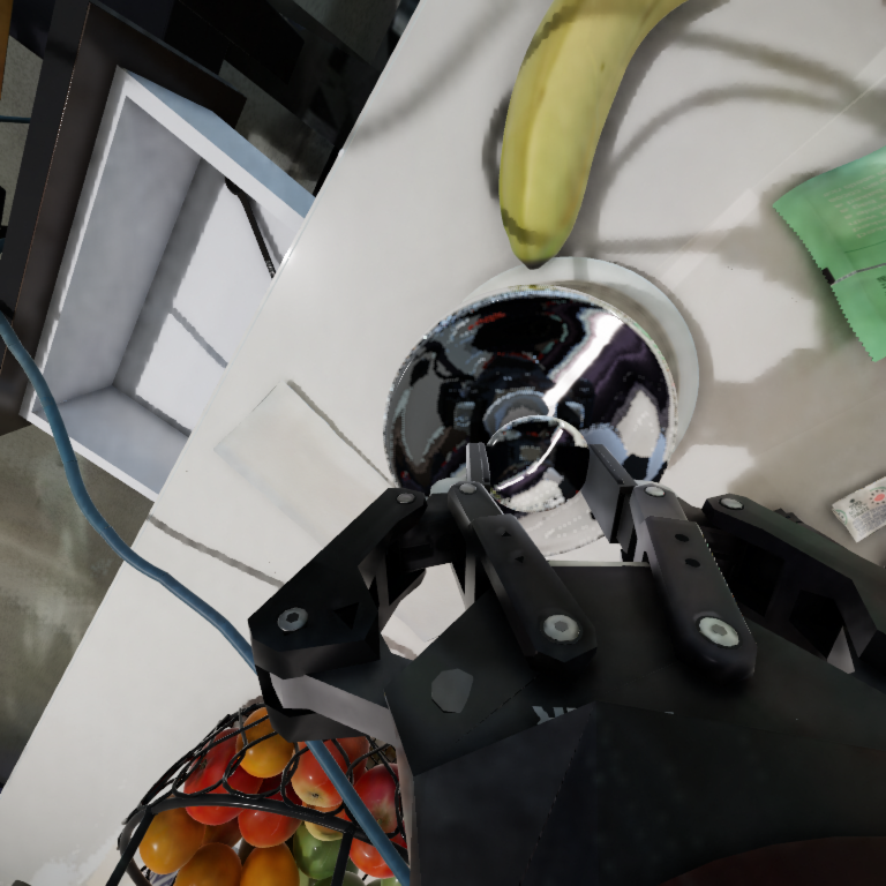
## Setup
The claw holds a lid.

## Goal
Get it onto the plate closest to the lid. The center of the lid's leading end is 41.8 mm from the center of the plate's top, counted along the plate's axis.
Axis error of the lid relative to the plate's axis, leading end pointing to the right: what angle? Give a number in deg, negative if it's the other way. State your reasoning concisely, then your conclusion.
Leading end at (522, 430)
30 mm back along its center line: (532, 457)
If it were straight, that would be at (525, 458)
The difference has a component of 6.2 px to the right
At about 2.47 px/mm, that's 6.2 / 2.47 = 2.5 mm
Its back end leans asin(2.5 / 30) = 5° that way, so its leading end points to the left
Final answer: -5
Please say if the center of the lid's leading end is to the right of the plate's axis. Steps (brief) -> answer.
Leading end at (522, 430), plate at (553, 402)
Gap along the axis ≈ 41.8 mm
Pushed straight on, it lands at (519, 402)
Its miss has a component of 33.7 px to the left
Scale that way ≈ 1.82 px/mm
Offset = 33.7 / 1.82 = 18.5 mm
Final answer: no
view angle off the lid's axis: 23°
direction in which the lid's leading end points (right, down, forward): [0.04, -0.40, 0.91]
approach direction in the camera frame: [0.13, -0.41, 0.90]
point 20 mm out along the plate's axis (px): (558, 415)
